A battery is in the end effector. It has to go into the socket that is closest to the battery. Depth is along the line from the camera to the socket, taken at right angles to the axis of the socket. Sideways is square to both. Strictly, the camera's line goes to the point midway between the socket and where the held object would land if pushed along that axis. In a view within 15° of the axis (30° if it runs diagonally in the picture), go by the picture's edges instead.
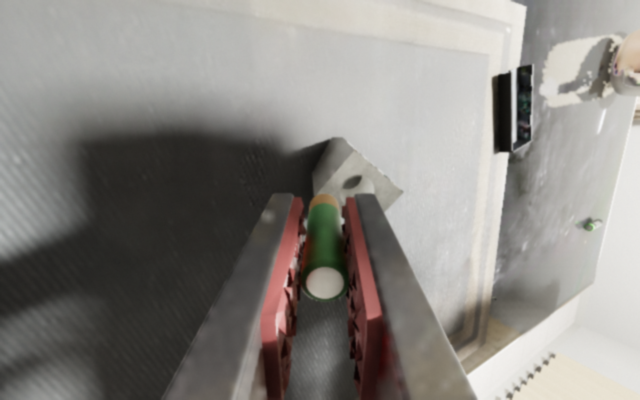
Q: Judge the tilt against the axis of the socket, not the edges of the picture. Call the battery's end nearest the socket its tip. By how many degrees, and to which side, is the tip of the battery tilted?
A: 3° to the right
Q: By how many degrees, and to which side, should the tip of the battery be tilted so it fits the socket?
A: 3° to the left
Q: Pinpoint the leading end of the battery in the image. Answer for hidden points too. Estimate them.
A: (324, 205)
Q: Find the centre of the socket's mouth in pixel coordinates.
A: (357, 192)
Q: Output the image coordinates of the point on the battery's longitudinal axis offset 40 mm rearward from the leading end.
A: (324, 271)
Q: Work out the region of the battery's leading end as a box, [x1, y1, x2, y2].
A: [310, 192, 338, 218]
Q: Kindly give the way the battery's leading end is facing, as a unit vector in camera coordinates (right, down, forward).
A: [0.01, -0.34, 0.94]
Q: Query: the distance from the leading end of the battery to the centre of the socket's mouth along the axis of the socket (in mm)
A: 14.6 mm
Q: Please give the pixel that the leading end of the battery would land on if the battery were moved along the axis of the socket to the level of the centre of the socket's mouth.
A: (322, 193)
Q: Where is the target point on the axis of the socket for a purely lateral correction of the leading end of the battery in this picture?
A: (364, 204)
